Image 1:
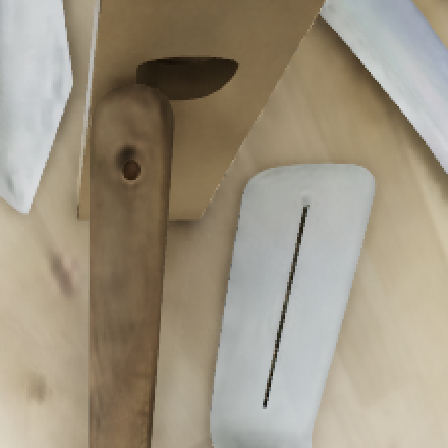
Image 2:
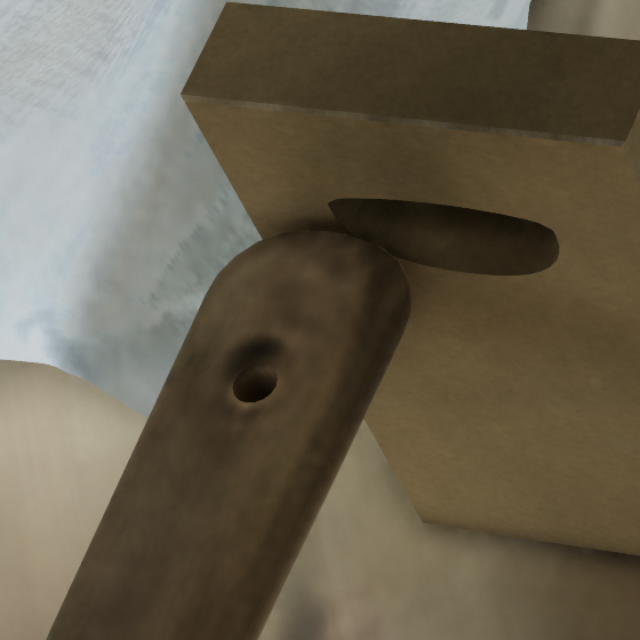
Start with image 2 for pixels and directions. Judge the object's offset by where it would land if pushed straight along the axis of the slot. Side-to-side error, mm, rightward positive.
-12 mm
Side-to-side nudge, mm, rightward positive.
12 mm
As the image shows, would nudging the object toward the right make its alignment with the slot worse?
No
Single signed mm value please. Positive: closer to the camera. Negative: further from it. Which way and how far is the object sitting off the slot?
-11
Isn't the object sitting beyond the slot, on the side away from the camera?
Yes
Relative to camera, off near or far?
Far
